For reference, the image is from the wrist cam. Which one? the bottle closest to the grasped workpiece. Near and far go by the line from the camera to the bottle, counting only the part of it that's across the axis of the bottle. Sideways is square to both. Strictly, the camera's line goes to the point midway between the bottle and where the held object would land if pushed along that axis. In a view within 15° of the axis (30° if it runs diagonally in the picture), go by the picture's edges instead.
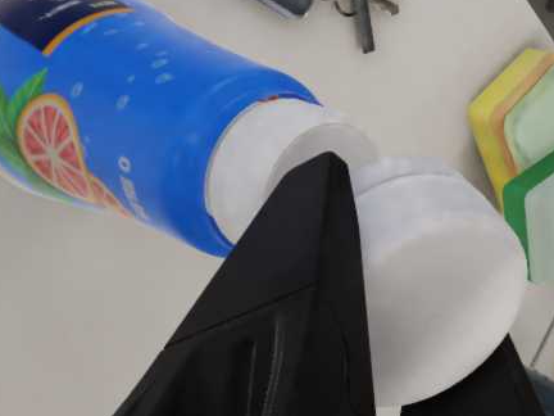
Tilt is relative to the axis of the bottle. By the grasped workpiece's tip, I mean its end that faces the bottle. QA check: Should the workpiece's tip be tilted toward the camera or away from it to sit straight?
The tip should be tilted 7° toward the camera.

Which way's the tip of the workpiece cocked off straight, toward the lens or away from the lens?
Away

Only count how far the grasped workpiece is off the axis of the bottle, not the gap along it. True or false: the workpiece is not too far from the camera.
True

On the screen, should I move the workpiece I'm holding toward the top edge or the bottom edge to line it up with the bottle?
top

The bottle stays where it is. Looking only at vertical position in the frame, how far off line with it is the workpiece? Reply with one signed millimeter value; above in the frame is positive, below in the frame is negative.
-5.2 mm

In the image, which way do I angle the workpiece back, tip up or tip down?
Tip down

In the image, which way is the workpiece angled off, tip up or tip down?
Tip up

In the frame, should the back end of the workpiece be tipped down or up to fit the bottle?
up
